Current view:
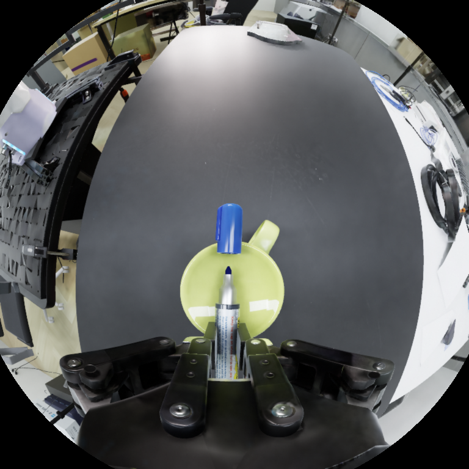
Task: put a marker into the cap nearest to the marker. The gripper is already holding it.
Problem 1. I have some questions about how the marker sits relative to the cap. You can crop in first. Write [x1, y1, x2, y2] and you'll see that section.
[170, 210, 270, 310]
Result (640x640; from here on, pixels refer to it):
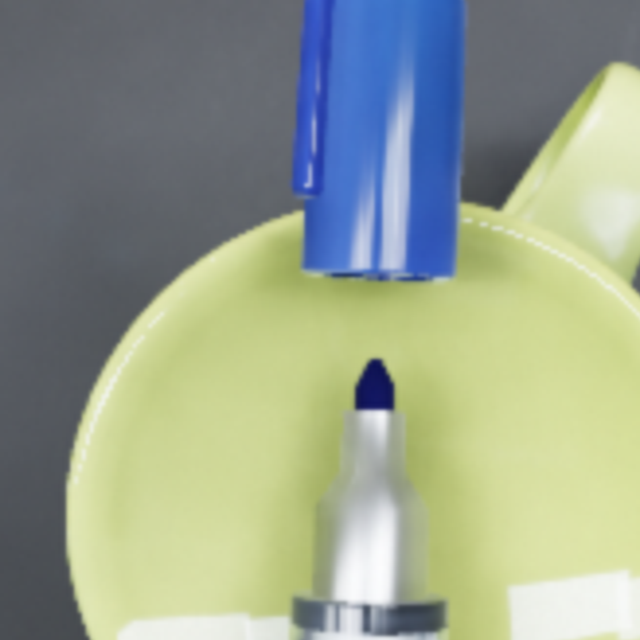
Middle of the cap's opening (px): (378, 277)
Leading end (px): (376, 357)
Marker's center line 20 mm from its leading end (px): (371, 531)
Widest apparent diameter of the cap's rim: 115 px
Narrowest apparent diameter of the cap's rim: 6 px
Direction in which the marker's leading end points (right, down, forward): [0.02, -0.96, 0.26]
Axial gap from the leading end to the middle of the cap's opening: 9.2 mm
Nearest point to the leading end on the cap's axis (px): (375, 357)
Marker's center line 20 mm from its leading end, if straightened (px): (368, 529)
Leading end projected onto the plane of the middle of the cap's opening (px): (379, 277)
